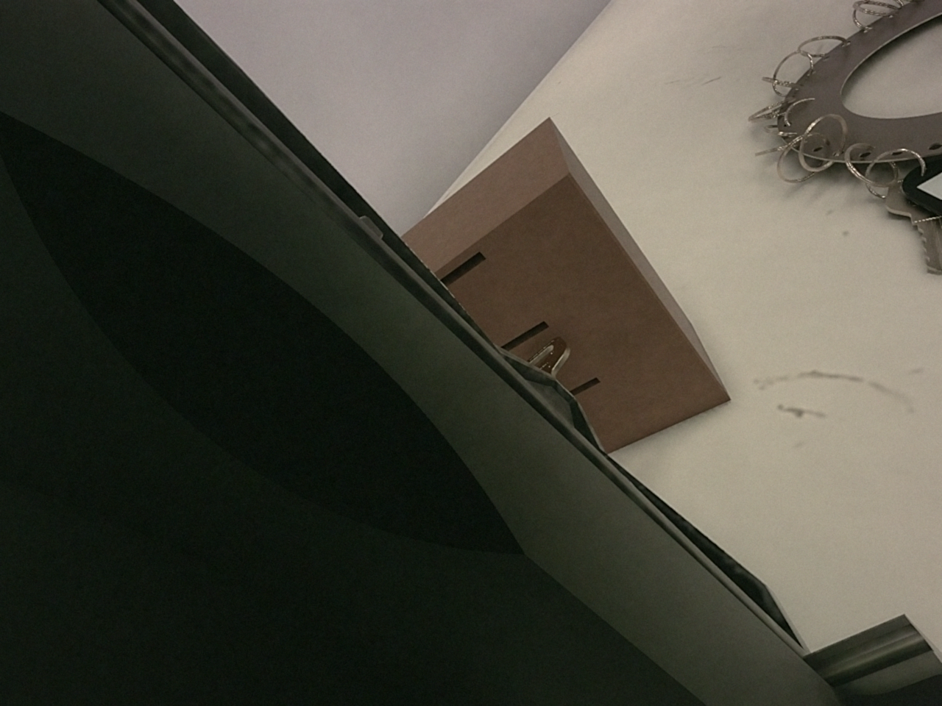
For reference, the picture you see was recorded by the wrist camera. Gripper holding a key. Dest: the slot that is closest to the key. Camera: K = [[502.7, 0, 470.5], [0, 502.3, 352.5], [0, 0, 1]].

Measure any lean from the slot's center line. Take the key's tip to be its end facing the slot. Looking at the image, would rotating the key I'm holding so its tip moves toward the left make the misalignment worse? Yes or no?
No

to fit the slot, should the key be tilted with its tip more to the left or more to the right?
left

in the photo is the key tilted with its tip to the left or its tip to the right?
right

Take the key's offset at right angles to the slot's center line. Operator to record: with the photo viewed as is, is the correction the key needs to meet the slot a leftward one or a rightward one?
Leftward

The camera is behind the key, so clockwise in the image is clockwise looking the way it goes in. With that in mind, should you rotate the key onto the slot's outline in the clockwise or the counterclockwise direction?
Rotate it in the clockwise direction.

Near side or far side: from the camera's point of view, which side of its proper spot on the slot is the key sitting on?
Near side

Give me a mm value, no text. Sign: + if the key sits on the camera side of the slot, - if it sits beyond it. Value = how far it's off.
1.3

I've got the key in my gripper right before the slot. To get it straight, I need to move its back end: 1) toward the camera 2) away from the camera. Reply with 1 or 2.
2

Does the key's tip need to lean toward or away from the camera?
It needs to lean toward the camera.

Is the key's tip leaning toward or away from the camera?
It's leaning away from the camera.
